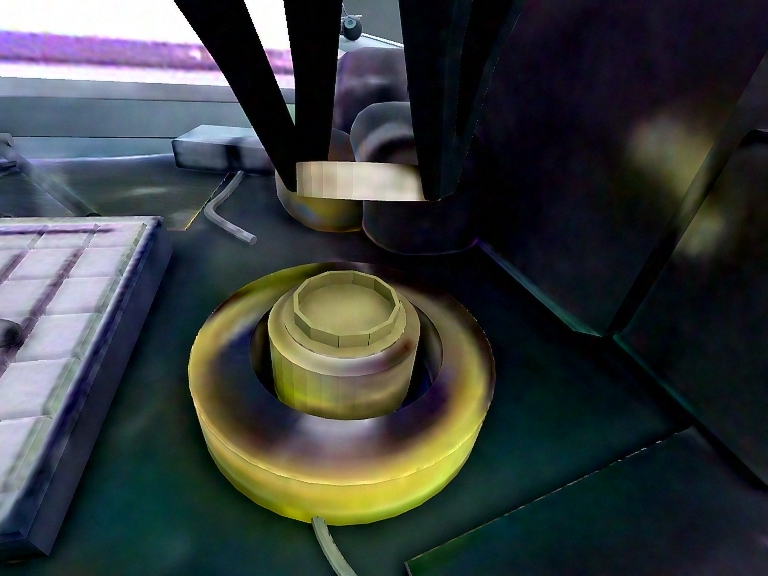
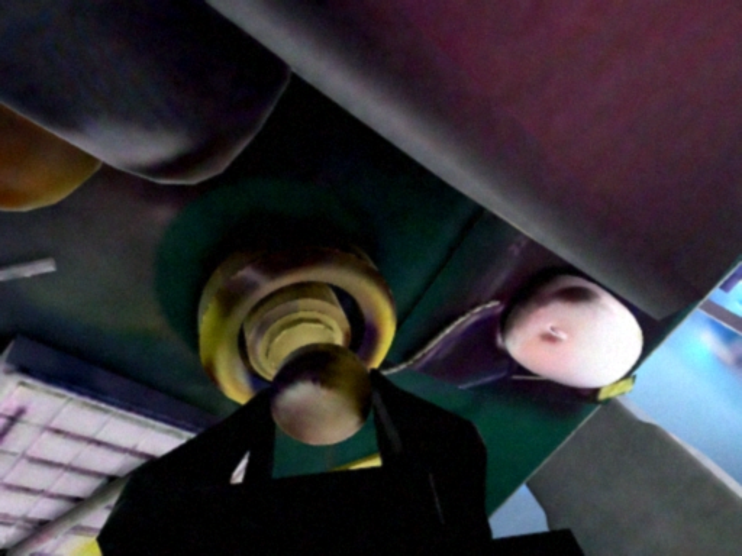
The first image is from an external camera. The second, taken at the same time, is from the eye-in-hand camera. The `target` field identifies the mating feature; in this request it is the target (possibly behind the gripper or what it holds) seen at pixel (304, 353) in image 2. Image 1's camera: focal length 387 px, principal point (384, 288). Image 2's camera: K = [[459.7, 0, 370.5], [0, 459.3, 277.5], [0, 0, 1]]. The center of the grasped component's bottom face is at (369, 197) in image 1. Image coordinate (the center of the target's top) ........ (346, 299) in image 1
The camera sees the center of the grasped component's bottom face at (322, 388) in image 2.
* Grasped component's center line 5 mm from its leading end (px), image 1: (369, 178)
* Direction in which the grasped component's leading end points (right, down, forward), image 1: [-0.03, 0.97, 0.26]
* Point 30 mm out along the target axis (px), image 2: (318, 397)
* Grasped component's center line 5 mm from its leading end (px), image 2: (321, 394)
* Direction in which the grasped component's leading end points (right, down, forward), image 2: [-0.08, -0.24, 0.97]
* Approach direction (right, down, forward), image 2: [-0.32, -0.47, 0.82]
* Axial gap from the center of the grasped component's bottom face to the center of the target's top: 33 mm
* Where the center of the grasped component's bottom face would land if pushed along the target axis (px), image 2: (305, 341)
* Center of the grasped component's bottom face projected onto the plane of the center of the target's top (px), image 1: (362, 290)
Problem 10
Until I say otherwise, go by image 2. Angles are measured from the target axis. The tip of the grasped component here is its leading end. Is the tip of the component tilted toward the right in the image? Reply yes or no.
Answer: yes
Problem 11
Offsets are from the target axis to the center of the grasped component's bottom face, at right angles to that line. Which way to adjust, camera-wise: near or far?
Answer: Far.
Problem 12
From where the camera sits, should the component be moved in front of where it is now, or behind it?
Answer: behind
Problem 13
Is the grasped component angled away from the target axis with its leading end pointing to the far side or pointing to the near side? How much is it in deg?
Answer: Far side, 18°
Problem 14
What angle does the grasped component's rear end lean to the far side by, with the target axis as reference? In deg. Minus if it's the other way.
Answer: -18
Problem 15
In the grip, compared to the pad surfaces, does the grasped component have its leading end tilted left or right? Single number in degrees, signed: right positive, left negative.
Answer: 0
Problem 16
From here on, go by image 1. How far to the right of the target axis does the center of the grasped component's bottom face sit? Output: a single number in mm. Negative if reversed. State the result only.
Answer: 5
